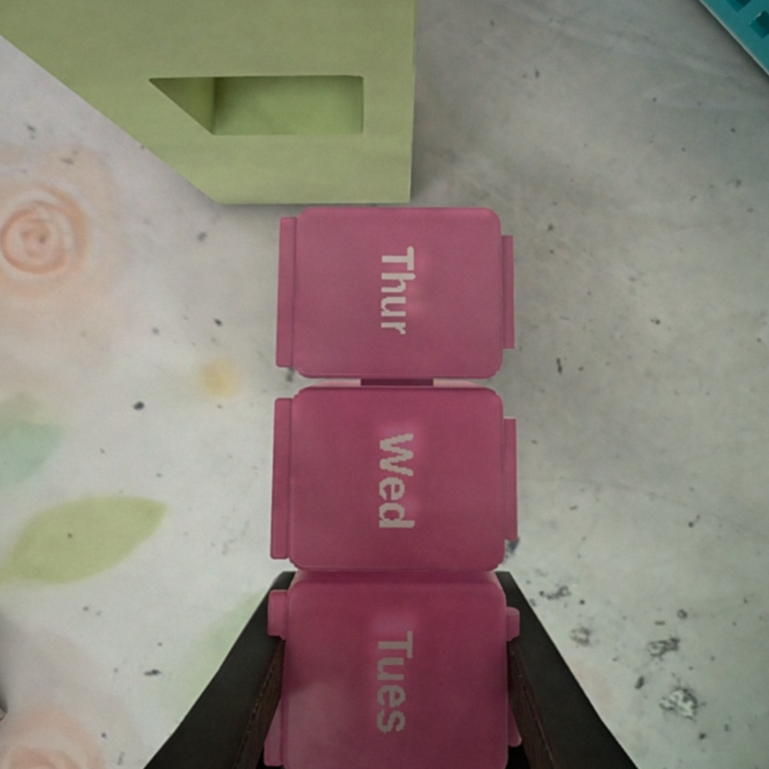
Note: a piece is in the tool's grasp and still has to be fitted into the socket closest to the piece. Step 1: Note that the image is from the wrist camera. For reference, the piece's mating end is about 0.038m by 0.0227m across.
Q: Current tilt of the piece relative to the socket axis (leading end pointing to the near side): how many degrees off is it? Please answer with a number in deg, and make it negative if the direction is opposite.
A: -1

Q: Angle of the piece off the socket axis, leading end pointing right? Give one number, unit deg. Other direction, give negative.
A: 0

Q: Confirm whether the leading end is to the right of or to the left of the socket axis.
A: Right

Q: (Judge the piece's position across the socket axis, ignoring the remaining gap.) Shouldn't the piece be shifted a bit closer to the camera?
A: No

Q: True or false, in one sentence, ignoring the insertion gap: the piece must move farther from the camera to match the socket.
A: True, it must move farther from the camera.

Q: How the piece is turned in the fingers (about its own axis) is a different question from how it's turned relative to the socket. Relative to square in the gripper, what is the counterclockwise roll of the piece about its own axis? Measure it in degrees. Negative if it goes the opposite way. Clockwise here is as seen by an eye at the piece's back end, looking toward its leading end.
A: 0

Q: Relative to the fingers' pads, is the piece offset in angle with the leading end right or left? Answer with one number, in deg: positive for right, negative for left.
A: -1

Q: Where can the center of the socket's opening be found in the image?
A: [272, 108]

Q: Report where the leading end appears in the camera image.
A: [397, 224]

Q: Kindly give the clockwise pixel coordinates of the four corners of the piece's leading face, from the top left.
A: [297, 205], [500, 205], [475, 239], [318, 239]

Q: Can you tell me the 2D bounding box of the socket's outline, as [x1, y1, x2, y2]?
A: [149, 75, 364, 135]

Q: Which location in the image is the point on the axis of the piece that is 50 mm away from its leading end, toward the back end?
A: [397, 506]

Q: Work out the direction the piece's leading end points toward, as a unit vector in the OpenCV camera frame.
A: [0.00, -1.00, 0.09]

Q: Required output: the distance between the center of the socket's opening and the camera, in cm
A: 10.8 cm

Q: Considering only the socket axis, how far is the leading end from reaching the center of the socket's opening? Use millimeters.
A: 25 mm

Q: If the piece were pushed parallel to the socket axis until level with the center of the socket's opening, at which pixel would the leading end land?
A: [397, 91]
